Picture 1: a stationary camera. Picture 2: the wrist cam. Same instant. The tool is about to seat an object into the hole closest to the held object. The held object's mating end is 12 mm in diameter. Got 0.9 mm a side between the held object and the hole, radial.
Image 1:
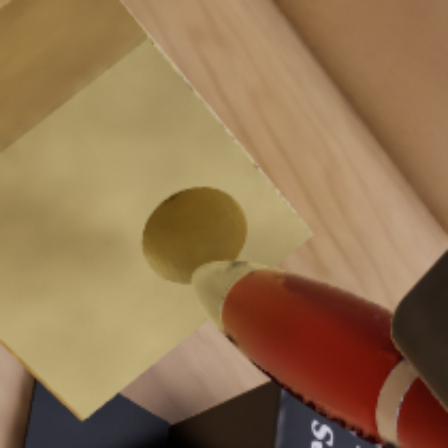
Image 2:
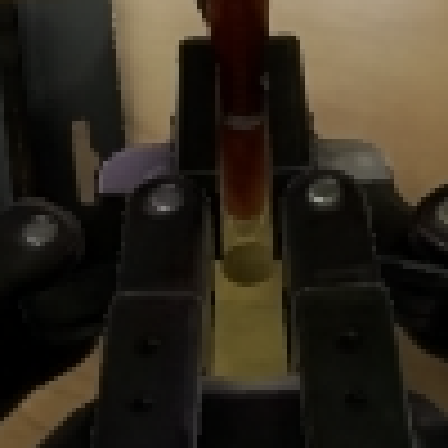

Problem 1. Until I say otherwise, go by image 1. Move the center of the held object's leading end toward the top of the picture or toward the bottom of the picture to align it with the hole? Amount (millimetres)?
up, 1.5 mm
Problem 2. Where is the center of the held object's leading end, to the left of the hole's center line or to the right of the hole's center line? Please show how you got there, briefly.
Leading end at (205, 278), hole at (195, 235)
Gap along the axis ≈ 8.9 mm
Pushed straight in, it lands at (185, 248)
Its miss has a component of 10.7 px to the left
Scale that way ≈ 7.83 px/mm
Offset = 10.7 / 7.83 = 1.4 mm
=> left
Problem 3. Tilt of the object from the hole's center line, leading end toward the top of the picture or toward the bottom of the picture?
down
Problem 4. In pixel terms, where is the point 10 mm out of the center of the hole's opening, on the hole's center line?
(217, 269)
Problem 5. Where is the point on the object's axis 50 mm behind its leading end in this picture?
(413, 395)
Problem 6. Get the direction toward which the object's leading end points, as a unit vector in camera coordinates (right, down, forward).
[-0.57, -0.18, 0.80]
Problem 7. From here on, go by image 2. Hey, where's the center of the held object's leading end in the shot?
(246, 233)
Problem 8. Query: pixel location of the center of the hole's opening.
(249, 263)
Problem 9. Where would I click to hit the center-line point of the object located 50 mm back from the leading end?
(241, 112)
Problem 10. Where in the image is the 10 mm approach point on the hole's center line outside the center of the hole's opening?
(247, 236)
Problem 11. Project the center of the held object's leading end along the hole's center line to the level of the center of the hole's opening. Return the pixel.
(248, 257)
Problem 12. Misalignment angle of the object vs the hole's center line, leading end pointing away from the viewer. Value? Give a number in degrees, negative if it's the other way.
14
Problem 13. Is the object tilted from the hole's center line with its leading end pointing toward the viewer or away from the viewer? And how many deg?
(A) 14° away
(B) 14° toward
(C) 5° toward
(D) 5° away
A
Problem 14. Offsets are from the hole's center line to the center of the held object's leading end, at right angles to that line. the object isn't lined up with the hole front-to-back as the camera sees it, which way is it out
back, away from the camera
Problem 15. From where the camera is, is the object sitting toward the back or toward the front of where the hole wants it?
back
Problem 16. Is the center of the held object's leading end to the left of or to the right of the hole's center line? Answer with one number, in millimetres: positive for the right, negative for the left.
-0.2
